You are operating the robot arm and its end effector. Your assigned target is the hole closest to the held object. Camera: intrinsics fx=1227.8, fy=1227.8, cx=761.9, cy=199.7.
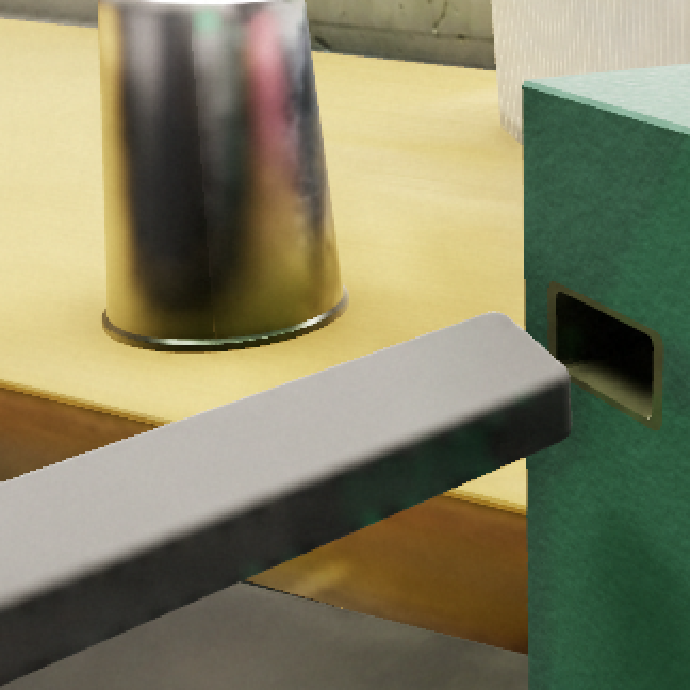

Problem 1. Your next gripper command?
Tilt the held object's back end 5° toward the top of the picture and 4° to the near side, pivoting on its leading end. Twist it 6° counterclockwise, as seen from its back end. Shift the held object 1.6 mm to the near side. Then slide it straight in.
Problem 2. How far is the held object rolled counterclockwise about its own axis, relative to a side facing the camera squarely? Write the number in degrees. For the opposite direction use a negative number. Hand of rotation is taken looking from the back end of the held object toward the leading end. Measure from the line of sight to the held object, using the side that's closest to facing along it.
-35
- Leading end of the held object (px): (540, 366)
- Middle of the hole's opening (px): (602, 352)
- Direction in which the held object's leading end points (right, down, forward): [0.75, -0.25, 0.61]
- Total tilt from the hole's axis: 6°
